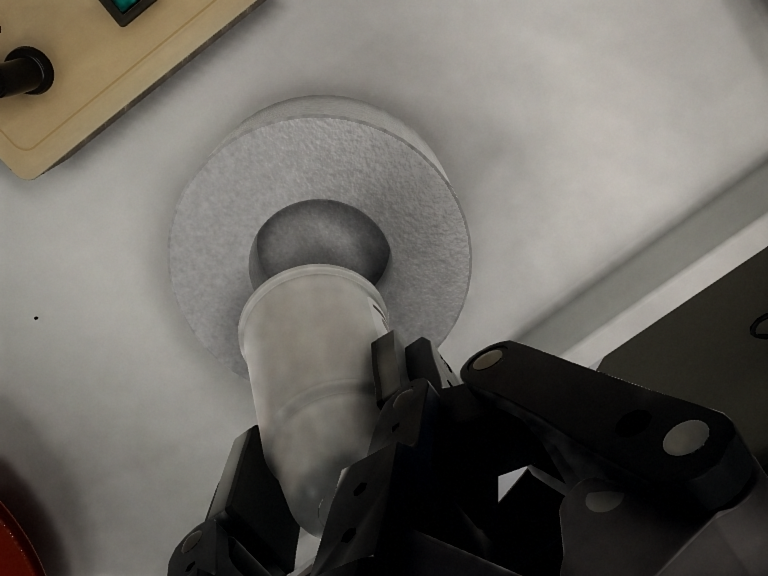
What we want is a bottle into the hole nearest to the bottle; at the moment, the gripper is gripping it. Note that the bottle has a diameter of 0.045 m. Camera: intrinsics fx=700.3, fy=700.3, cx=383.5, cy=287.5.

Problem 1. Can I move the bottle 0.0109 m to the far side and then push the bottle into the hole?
No. That move goes the wrong way. Tilt the bottle's tail end 10° left and 6° to the near side, pivoting on its leading end. Move the bottle 0.0109 m to the near side. Then slide it straight in.

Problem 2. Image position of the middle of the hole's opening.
(321, 268)

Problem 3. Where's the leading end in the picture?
(314, 328)

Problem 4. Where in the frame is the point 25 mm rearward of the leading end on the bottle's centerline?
(325, 379)

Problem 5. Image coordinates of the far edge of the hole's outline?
(313, 333)

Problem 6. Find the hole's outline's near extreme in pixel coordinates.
(329, 199)

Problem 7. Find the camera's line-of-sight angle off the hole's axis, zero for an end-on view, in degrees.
22

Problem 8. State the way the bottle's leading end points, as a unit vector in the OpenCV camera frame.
[-0.20, -0.50, 0.84]

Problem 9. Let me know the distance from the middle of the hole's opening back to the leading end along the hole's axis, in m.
0.0221

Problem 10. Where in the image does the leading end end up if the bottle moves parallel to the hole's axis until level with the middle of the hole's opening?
(317, 299)

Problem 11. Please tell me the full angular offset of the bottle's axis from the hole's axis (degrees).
12
